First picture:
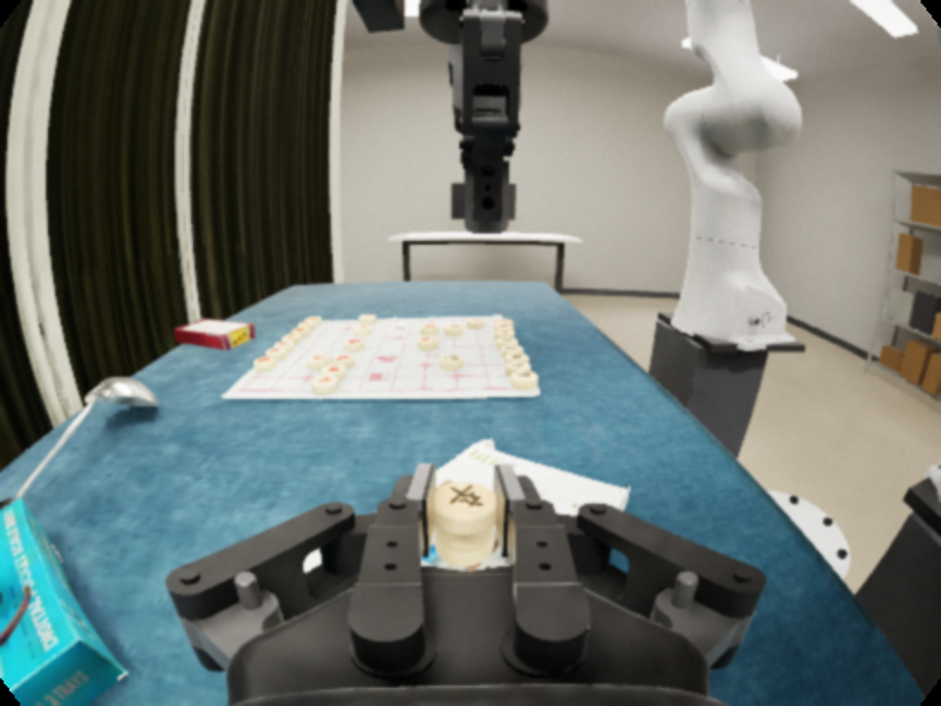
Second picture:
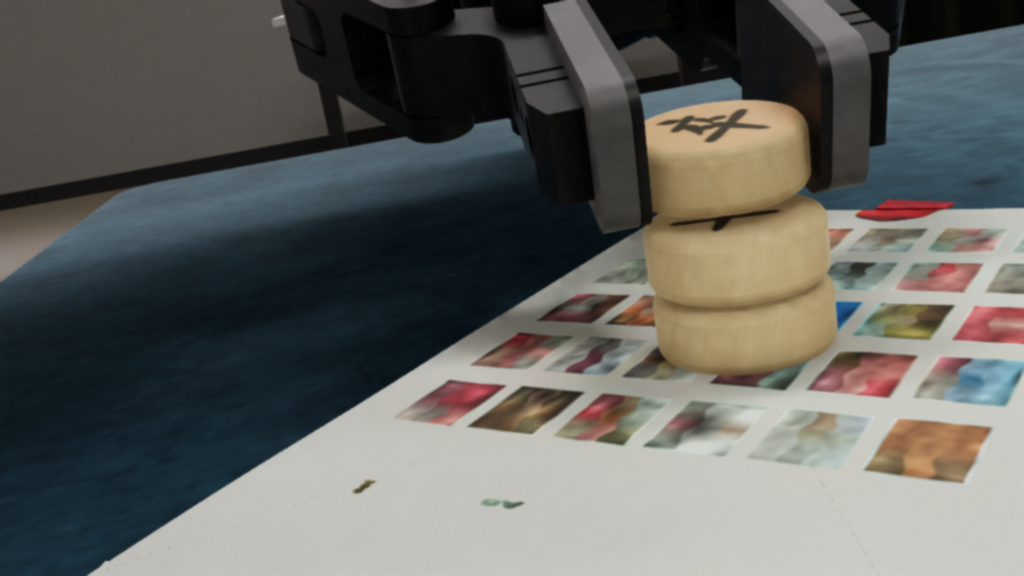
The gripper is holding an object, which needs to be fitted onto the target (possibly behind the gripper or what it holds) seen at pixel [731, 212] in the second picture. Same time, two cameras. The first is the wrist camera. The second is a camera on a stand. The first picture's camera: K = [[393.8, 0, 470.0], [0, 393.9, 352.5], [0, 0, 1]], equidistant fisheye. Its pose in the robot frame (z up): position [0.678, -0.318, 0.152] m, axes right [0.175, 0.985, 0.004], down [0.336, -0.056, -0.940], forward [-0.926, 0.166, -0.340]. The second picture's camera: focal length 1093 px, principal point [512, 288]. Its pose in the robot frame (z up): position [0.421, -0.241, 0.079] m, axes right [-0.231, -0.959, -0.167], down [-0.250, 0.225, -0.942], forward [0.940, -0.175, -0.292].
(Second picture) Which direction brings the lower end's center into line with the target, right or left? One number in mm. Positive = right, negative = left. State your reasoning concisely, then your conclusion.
Lower end at [720, 189], target at [731, 212]
Gap along the axis ≈ 2.7 mm
Pushed straight on, it lands at [722, 207]
Its miss has a component of 9.0 px left
Scale that way ≈ 7.2 px/mm
Offset = 9.0 / 7.2 = 1.2 mm
Answer: 1.2
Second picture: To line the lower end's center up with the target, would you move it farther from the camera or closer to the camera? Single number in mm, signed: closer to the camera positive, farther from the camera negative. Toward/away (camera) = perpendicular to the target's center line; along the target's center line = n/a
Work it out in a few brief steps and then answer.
The second picture: lower end at [720, 189], target at [731, 212]
The first picture: lower end at [464, 517], target at [464, 515]
Let g be the gap along the axis, d the offset away from the second picture's camera, and s the offset to the right in the second picture
s ≈ -1.2 mm
In the second picture it looks 3.5 mm out along the axis: 0.97 g + 0.25 d = 3.5
In the first picture it looks -0.7 mm out along the axis: 0.73 g - 0.67 d + 0.16 s = -0.7
Solving: g = 2.7 mm, d = 3.7 mm
Answer: 3.7
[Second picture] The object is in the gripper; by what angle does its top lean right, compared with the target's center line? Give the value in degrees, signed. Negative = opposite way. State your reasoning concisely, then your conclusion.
Lower end at [720, 189]
10 mm back along its center line: [713, 121]
If it were straight, that would be at [712, 119]
The difference has a component of 1.0 px right
At about 7.31 px/mm, that's 1.0 / 7.31 = 0.1 mm
Its top leans asin(0.1 / 10) = 1° that way, so its lower end points left
Answer: 1
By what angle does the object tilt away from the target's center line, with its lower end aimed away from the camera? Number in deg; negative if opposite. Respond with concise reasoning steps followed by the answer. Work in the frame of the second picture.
If it were straight, the object would be seen about 77° from end-on
It's seen about 71° from end-on
Its top leans 77 - 71 = 6° closer to the camera, so its lower end points farther from the camera
Answer: 6
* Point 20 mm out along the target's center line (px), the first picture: [463, 477]
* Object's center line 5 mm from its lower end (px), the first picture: [464, 507]
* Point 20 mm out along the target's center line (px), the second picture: [715, 69]
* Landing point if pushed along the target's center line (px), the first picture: [464, 522]
